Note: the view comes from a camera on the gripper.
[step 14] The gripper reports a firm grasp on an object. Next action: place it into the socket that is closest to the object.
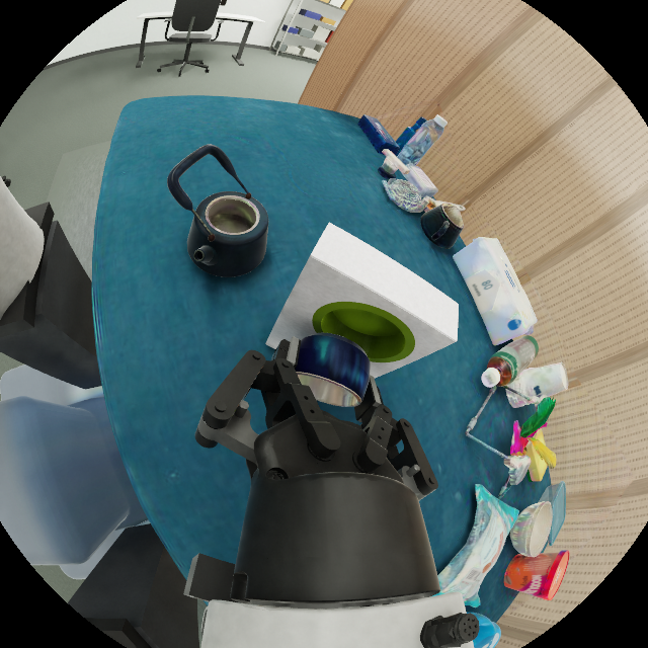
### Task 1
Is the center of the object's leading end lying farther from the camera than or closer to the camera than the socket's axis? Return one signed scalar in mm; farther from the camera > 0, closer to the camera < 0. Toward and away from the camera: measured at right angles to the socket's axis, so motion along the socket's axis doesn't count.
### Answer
20.3

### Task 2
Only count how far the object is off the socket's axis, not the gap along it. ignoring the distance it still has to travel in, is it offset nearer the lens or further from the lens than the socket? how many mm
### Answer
further from the lens, 20.3 mm
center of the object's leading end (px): (336, 349)
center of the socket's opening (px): (362, 336)
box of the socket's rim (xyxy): [321, 308, 405, 358]
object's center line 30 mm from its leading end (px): (324, 383)
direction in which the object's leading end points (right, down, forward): [0.32, -0.81, 0.50]
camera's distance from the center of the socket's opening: 19.4 cm
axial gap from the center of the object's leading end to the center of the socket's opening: 7.0 mm
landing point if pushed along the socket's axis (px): (339, 342)
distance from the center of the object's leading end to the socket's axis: 25.5 mm
